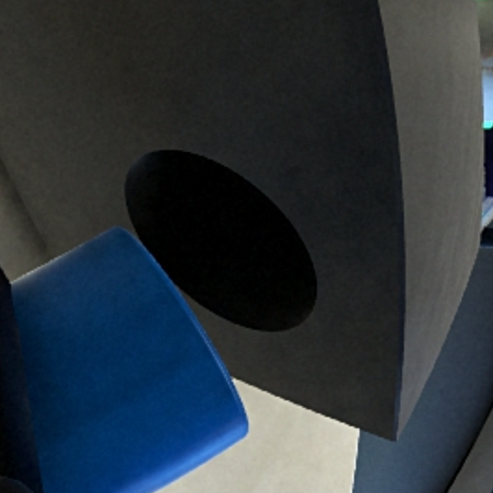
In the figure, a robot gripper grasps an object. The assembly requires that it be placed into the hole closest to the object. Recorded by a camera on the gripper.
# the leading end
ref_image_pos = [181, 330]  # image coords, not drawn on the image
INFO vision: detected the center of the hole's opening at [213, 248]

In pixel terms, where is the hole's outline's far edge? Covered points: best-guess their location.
[179, 289]
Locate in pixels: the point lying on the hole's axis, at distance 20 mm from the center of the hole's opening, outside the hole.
[128, 338]
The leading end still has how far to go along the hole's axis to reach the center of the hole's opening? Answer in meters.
0.0172 m
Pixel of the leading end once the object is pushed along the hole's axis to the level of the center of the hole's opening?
[255, 244]
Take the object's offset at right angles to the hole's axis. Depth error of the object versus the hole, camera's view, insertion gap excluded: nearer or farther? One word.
nearer
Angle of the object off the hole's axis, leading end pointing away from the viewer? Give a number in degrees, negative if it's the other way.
-16
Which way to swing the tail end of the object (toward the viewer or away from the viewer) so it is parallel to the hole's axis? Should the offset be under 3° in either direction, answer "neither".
toward
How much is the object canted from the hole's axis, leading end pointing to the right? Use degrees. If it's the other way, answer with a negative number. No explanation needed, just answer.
+16
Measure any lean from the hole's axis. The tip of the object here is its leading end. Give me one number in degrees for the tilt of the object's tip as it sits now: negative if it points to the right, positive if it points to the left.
-16°
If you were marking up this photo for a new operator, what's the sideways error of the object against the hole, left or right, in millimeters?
Right, 4.4 mm
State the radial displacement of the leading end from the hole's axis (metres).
0.0092 m
